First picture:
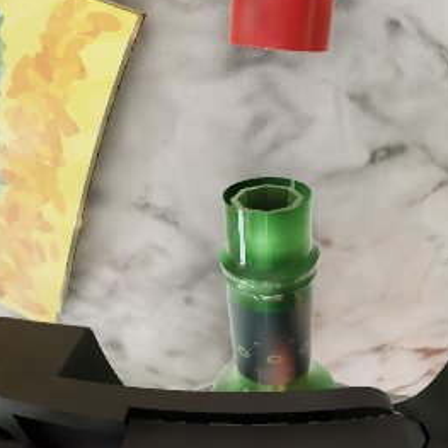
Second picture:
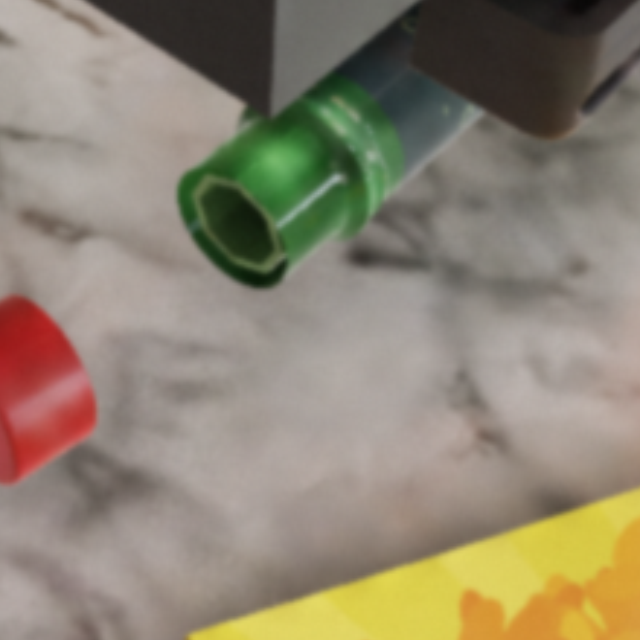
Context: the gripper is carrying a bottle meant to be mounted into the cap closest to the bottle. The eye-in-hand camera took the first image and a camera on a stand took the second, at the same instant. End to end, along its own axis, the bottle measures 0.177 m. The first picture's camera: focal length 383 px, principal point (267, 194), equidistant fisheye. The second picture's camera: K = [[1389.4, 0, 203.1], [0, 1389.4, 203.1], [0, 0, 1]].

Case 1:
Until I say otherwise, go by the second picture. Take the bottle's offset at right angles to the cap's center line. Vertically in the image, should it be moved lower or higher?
Lower

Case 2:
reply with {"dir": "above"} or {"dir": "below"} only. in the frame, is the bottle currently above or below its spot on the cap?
{"dir": "above"}

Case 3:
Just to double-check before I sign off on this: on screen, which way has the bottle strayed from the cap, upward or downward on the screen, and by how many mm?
Upward, 3.3 mm

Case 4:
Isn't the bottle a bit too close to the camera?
Yes

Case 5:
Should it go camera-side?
No.

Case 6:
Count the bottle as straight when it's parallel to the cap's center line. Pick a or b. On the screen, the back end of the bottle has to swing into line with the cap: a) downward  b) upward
a

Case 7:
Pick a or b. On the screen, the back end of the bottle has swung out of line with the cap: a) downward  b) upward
b

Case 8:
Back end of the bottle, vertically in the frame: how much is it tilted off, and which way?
8°, up
